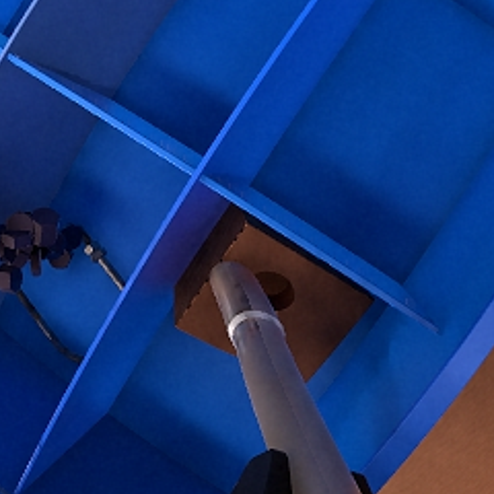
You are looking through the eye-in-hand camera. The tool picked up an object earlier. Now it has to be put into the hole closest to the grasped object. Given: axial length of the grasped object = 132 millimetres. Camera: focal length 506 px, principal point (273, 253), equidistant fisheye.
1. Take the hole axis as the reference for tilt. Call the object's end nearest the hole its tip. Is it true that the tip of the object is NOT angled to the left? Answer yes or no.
no
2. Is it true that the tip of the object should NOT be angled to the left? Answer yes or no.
yes
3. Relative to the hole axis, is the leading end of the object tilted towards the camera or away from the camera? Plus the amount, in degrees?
1° away
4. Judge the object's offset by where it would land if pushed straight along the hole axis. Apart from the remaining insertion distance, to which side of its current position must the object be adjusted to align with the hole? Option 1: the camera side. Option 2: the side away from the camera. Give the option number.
2
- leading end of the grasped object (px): (232, 278)
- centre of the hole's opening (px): (270, 291)
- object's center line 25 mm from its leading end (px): (243, 306)
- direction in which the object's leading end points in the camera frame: [-0.24, -0.37, 0.90]
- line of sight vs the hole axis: 30°
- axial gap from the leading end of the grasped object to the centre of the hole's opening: 7.1 mm
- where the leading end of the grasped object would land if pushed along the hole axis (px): (230, 271)
